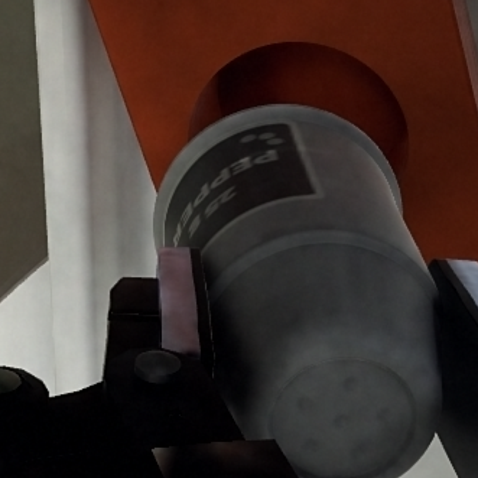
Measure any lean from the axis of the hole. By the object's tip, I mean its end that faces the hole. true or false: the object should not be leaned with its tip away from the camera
true
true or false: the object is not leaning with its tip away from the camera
false
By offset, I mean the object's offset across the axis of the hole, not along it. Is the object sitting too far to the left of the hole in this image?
No
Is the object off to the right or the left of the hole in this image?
The right
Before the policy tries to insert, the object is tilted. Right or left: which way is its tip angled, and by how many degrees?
Left, 13 degrees
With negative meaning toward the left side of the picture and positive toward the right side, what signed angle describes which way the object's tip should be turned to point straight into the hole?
+13°
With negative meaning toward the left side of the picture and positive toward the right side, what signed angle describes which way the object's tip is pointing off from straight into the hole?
-13°
